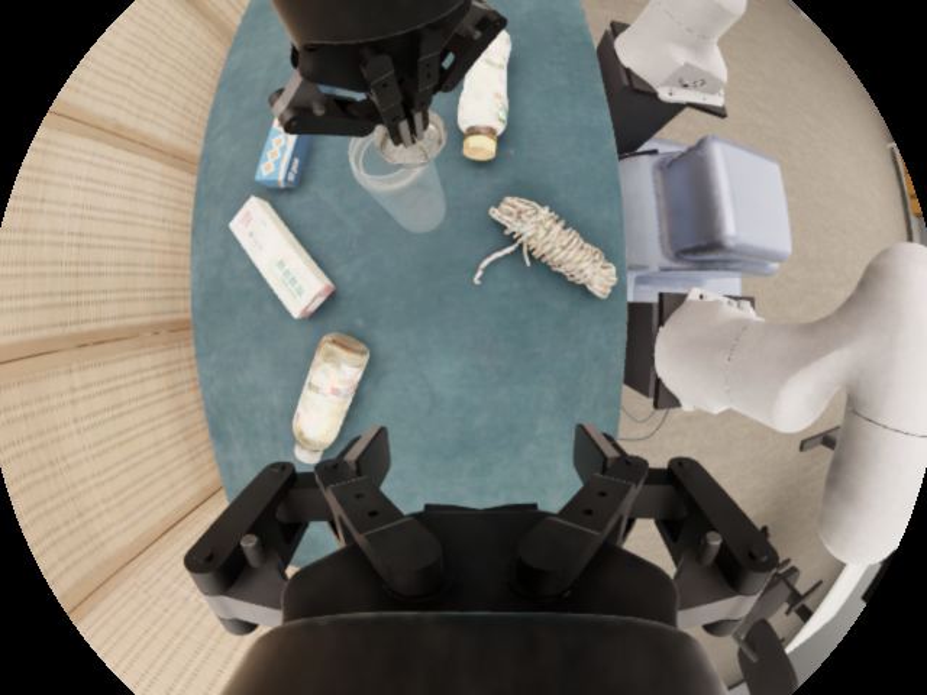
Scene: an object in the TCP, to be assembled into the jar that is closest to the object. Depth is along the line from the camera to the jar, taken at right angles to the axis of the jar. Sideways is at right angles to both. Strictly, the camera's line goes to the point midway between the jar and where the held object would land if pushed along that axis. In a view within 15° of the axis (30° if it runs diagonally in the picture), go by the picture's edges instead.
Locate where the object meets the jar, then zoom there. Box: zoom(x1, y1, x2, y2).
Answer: zoom(290, 30, 540, 280)
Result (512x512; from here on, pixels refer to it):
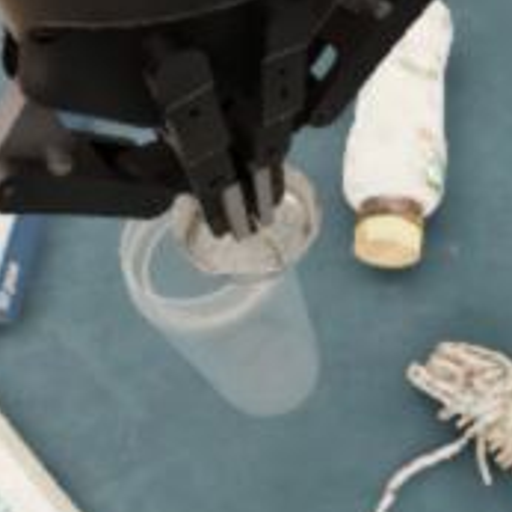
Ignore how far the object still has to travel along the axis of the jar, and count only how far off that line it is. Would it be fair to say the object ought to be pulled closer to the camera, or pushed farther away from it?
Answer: pushed
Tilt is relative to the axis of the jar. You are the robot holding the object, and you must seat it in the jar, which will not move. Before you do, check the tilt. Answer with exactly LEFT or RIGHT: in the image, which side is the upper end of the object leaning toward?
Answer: RIGHT
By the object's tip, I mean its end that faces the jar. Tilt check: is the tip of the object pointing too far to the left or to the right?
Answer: left
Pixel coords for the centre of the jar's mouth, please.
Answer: [191, 236]
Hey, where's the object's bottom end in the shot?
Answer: [249, 233]
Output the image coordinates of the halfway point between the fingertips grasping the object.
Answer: [238, 205]
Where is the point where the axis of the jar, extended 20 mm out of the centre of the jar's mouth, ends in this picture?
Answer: [176, 212]
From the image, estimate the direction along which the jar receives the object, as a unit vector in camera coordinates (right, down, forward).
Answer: [0.03, -0.14, 0.99]
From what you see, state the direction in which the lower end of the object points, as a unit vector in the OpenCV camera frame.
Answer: [-0.06, -0.11, 0.99]
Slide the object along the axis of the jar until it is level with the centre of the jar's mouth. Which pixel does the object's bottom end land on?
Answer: [251, 238]
